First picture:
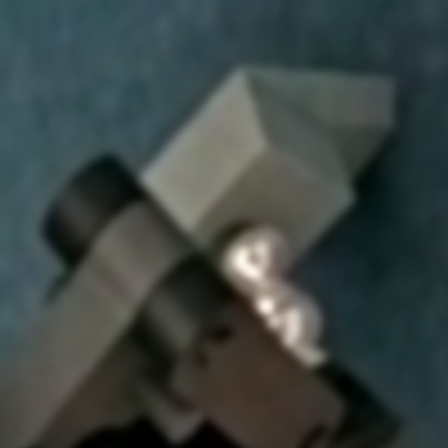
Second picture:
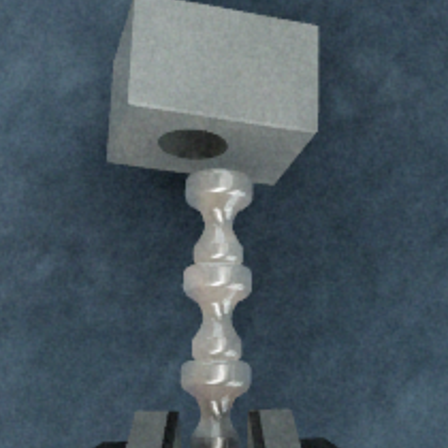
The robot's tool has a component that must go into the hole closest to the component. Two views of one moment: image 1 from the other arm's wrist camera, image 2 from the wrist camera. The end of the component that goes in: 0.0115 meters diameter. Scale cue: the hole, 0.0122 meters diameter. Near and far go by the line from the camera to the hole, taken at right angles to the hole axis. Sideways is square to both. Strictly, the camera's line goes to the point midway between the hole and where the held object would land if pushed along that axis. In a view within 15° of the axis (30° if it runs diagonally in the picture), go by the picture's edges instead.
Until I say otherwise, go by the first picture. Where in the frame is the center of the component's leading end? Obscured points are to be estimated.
(252, 253)
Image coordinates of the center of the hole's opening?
(234, 250)
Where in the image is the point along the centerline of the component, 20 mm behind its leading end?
(290, 335)
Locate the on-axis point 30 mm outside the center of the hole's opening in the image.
(275, 375)
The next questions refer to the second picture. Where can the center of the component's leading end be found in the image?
(219, 178)
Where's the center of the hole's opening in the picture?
(192, 144)
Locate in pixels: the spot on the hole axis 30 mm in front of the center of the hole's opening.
(185, 309)
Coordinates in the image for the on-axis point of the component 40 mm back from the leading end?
(216, 411)
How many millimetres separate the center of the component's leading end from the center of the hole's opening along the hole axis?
6.4 mm
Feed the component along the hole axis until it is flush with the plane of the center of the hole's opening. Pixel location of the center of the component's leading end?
(220, 144)
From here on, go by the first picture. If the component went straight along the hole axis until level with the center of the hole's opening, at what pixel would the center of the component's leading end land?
(244, 228)
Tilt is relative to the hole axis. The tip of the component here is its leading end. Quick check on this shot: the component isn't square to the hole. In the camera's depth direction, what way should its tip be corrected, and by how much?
Away from the camera, 3°
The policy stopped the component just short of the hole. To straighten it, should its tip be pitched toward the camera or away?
Its tip should be pitched away from the camera.
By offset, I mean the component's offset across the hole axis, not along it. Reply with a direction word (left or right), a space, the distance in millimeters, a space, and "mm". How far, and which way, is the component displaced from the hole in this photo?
right 2.9 mm
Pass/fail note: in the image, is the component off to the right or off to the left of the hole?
Off to the right
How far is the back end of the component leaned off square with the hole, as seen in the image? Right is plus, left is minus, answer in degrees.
5°
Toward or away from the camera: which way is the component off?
Toward the camera
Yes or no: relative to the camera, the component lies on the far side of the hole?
No
